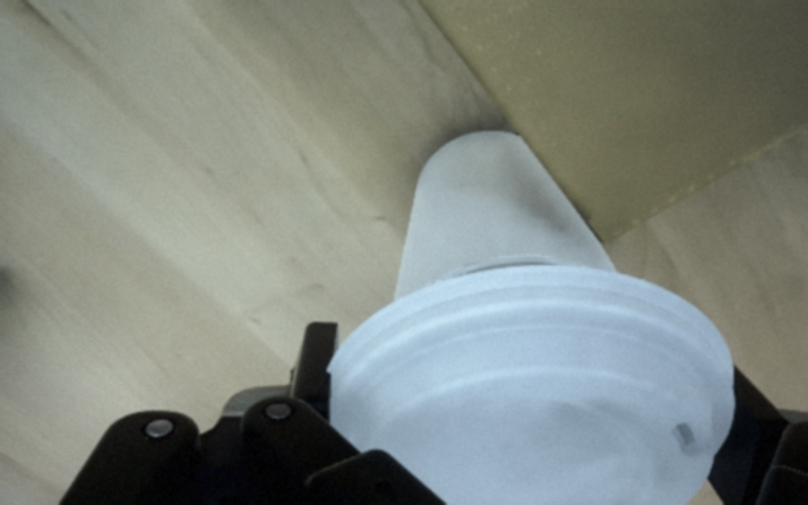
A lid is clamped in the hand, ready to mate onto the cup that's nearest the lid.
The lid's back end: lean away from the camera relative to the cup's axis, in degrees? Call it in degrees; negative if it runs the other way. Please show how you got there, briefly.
If it were straight, the lid would be seen about 49° from end-on
It's seen about 56° from end-on
Its back end leans 56 - 49 = 7° away from the camera, so its leading end points toward the camera
So: 7
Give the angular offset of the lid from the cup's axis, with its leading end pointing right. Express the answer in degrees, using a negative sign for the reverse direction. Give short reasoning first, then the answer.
Leading end at x=521, y=410
10 mm back along its center line: x=527, y=453
If it were straight, that would be at x=528, y=450
The difference has a component of 1.3 px left
At about 5.15 px/mm, that's 1.3 / 5.15 = 0.3 mm
Its back end leans asin(0.3 / 10) = 2° that way, so its leading end points right
So: 2
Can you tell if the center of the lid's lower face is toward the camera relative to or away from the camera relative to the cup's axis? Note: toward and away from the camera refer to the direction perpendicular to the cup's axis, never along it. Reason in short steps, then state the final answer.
Leading end at x=521, y=410, cup at x=515, y=367
Gap along the axis ≈ 39.4 mm
Pushed straight on, it lands at x=502, y=290
Its miss has a component of 77.4 px toward the camera
Scale that way ≈ 2.78 px/mm
Offset = 77.4 / 2.78 = 27.8 mm
So: toward
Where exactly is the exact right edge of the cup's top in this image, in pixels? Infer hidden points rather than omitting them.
x=657, y=347
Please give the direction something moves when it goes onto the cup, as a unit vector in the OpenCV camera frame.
[0.01, -0.58, 0.81]
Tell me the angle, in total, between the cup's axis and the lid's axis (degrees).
7°
